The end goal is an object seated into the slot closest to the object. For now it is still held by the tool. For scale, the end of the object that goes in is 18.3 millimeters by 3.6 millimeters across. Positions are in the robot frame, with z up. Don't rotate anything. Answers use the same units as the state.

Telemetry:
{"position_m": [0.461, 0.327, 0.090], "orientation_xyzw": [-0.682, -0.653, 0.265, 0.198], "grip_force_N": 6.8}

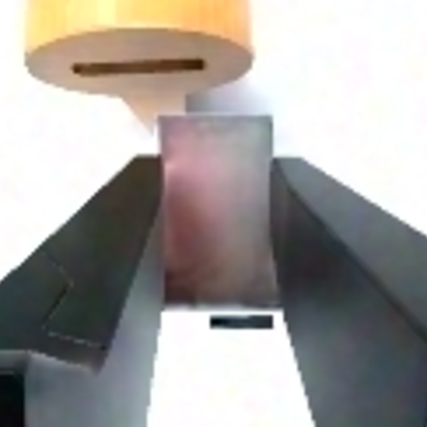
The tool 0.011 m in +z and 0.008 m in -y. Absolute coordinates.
[0.461, 0.319, 0.101]
